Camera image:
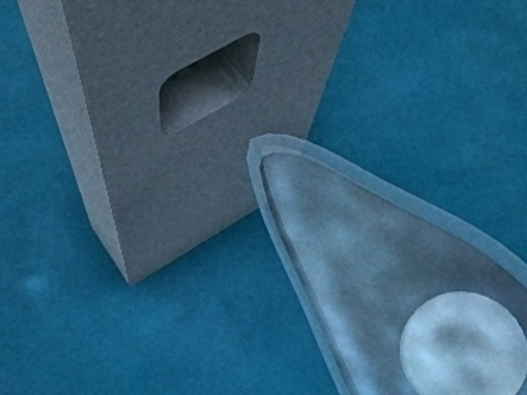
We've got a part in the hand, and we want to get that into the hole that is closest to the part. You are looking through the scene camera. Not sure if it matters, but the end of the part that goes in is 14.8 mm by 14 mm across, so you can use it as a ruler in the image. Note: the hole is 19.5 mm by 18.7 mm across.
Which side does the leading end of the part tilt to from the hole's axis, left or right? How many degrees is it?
left, 4°
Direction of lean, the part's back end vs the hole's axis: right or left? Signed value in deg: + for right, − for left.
4
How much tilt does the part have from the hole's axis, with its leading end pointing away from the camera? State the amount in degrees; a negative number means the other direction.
0
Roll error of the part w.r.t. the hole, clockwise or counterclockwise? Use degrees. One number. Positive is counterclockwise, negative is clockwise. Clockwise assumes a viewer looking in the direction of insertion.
19
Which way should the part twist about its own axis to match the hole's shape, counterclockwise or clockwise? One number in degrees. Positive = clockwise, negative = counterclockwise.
19
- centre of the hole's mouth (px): [209, 86]
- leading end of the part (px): [257, 146]
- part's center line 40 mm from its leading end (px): [432, 342]
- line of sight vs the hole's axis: 64°
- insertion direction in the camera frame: [-0.56, -0.78, 0.28]
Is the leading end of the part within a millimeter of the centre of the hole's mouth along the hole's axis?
no
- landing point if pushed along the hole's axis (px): [210, 85]
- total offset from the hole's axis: 0.4 mm
